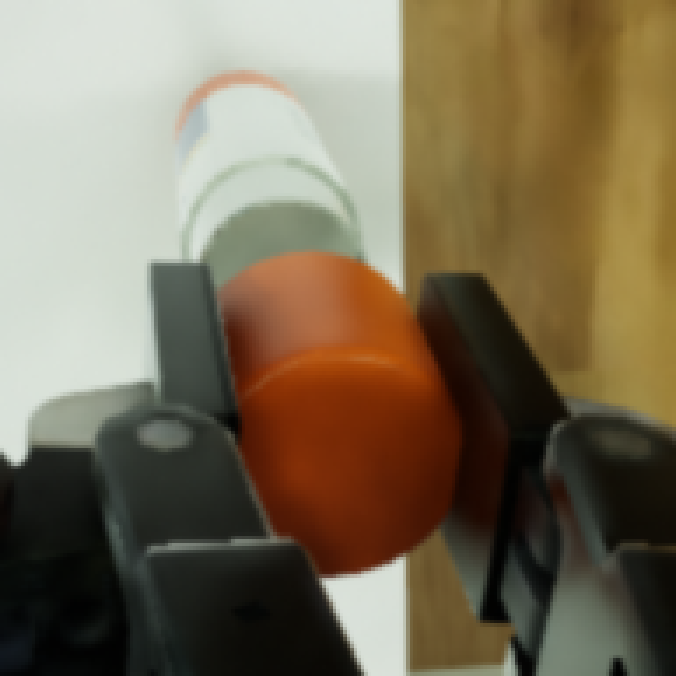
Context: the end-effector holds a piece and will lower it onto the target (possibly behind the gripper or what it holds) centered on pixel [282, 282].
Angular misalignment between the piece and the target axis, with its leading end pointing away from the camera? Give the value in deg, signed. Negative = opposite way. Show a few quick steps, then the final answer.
If it were straight, the piece would be seen about 21° from end-on
It's seen about 27° from end-on
Its tail end leans 27 - 21 = 6° farther from the camera, so its leading end points closer to the camera
=> -6
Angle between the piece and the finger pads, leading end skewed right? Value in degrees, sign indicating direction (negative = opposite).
1
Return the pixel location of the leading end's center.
(304, 359)
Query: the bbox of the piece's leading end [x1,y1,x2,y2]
[187, 251, 421, 461]
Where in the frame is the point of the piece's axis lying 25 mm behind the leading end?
(336, 469)
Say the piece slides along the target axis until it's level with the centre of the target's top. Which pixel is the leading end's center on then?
(281, 278)
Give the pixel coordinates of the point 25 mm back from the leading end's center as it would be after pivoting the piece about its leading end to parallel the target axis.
(328, 445)
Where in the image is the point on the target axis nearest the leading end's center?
(305, 363)
